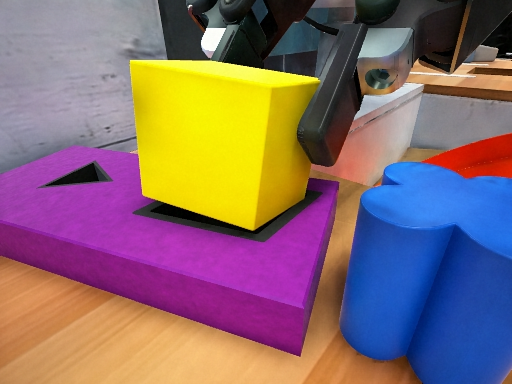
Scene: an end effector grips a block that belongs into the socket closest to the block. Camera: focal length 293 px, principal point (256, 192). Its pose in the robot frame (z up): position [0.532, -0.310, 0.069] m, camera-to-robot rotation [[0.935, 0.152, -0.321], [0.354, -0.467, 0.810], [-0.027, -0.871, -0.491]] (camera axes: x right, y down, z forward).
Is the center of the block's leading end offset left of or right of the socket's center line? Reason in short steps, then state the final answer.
Bottom at (227, 197), socket at (231, 202)
Gap along the axis ≈ 4.2 mm
Pushed straight in, it lands at (228, 207)
Its miss has a component of 3.6 px left
Scale that way ≈ 2.84 px/mm
Offset = 3.6 / 2.84 = 1.3 mm
Final answer: Left

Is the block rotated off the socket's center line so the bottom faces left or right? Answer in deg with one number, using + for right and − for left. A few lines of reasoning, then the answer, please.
Bottom at (227, 197)
30 mm back along its center line: (233, 108)
If it were straight, that would be at (219, 108)
The difference has a component of 14.2 px right
At about 3.45 px/mm, that's 14.2 / 3.45 = 4.1 mm
Its upper end leans asin(4.1 / 30) = 8° that way, so its bottom points left
Final answer: -8

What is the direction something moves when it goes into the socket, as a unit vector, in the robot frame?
[0.00, 0.00, -1.00]

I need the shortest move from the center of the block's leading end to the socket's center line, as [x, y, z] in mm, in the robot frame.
[-0.5, 3.7, 0.0]

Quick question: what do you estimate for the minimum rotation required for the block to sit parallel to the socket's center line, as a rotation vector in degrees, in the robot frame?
[3, -7, 0]

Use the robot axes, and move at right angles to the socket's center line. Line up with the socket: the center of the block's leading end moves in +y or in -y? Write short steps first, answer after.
Move right ≈ 1.3 mm, along [0.89, 0.46, 0.00]
Move away from the camera ≈ 3.5 mm, along [-0.46, 0.89, 0.00]
y: 1.3 × 0.46 + 3.5 × 0.89 = 3.7 mm
Final answer: +y

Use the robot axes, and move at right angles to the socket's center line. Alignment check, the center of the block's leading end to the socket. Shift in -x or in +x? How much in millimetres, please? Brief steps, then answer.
Move right ≈ 1.3 mm, along [0.89, 0.46, 0.00]
Move away from the camera ≈ 3.5 mm, along [-0.46, 0.89, 0.00]
x: 1.3 × 0.89 + 3.5 × -0.46 = -0.5 mm
Final answer: 0.5 mm -x

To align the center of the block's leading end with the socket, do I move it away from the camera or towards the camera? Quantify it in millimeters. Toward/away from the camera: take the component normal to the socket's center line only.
3.5 mm away

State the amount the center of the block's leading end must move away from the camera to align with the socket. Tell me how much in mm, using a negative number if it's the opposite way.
+3.5
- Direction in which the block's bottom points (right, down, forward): [-0.11, 0.87, 0.48]
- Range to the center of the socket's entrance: 10.6 cm
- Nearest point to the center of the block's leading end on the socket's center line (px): (230, 192)
